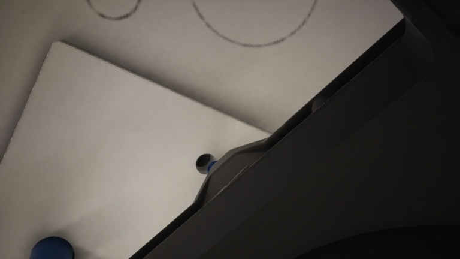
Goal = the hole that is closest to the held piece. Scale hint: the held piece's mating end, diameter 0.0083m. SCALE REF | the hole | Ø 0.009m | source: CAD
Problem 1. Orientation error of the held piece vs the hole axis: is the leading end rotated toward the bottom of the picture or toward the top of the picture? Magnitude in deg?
Unclear from this view: probably between 1° down and 42° down. A closer look or another angle would help.
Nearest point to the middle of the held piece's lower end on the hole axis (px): [208, 167]
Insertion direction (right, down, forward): [-0.24, -0.16, 0.96]
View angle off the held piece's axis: 17°
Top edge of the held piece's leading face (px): [215, 160]
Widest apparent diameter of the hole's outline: 21 px
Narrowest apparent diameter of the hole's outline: 20 px
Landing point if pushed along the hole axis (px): [213, 167]
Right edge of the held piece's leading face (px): [225, 169]

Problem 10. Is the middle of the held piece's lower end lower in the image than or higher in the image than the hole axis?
Lower

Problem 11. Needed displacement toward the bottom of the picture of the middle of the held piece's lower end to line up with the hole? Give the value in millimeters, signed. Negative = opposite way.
-1.7

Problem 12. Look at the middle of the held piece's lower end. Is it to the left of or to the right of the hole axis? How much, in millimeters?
Right, 3.2 mm

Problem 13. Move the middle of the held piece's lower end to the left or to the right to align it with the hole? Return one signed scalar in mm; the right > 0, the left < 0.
-3.2
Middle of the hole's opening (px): [206, 164]
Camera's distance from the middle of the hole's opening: 20.3 cm

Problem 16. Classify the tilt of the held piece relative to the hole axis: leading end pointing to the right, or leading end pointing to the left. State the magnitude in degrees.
Can't tell exactly from this view: probably between 16° left and 25° right. I'd look again from closer, or from another side.
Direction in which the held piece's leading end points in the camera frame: [-0.31, -0.01, 0.95]
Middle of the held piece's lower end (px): [216, 170]
